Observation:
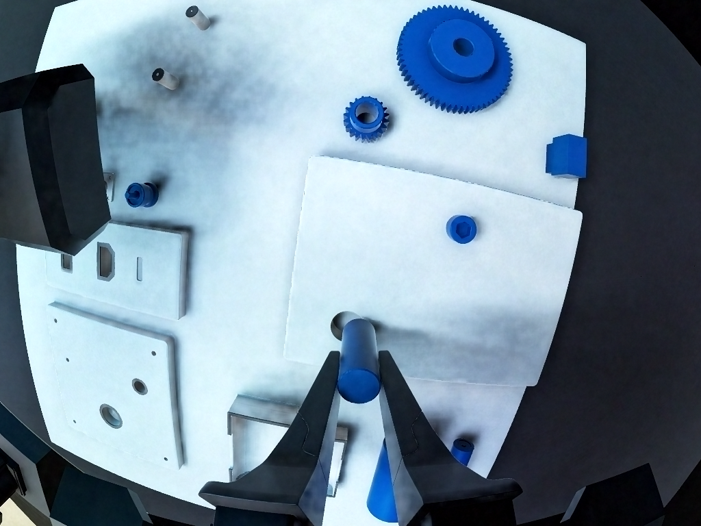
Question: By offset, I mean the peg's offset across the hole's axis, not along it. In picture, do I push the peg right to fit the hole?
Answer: No

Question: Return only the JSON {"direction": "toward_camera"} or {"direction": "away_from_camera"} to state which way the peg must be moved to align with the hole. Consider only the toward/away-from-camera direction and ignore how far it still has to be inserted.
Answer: {"direction": "toward_camera"}

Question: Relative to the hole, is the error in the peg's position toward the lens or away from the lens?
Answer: Away from the lens

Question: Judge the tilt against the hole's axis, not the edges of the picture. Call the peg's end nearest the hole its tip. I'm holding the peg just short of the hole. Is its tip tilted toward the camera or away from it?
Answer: Toward the camera.

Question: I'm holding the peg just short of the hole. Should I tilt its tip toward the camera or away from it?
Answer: Away from the camera.

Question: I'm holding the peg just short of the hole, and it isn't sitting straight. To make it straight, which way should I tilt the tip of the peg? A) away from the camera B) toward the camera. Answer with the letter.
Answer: A
